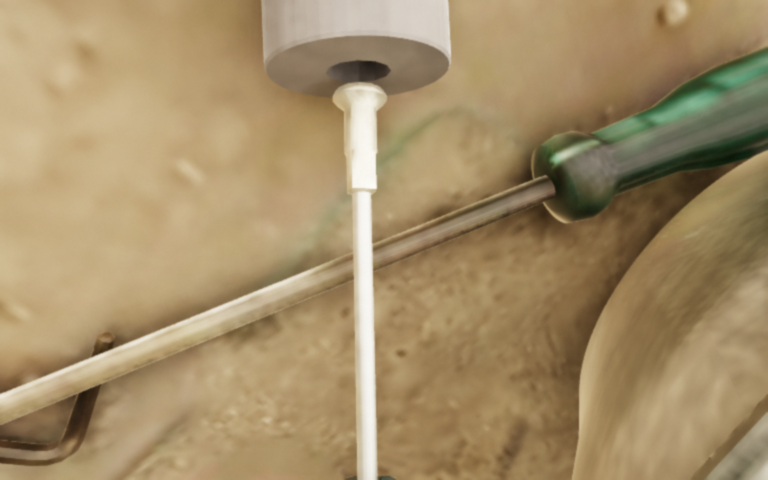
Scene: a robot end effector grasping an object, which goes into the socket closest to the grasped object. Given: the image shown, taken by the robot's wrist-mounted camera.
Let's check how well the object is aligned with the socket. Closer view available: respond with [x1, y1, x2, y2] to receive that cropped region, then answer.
[250, 30, 490, 270]
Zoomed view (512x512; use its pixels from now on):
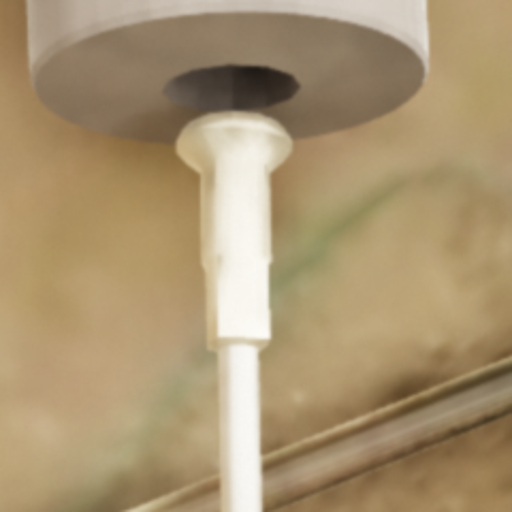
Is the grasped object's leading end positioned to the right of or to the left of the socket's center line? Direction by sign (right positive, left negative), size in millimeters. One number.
0
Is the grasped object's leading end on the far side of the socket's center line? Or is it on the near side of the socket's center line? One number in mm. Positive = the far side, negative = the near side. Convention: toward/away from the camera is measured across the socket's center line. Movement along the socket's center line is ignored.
4
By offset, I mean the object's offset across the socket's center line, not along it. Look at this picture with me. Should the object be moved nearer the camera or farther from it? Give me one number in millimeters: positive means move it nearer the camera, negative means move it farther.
+4 mm
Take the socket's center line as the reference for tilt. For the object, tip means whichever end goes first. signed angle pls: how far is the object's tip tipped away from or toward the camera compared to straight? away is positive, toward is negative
+6.2°
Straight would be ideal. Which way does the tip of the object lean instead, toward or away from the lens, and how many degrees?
Away from the lens, 6.2°
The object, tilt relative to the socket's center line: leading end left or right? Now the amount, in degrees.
1.4 degrees right
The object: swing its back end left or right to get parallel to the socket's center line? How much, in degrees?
1.4 degrees right
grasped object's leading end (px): (233, 123)
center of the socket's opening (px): (231, 89)
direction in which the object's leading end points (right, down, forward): [-0.03, -0.99, 0.15]
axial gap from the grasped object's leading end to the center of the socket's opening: 1 mm
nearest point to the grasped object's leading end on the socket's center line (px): (232, 106)
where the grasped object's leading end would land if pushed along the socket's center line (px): (232, 106)
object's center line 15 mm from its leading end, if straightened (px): (242, 308)
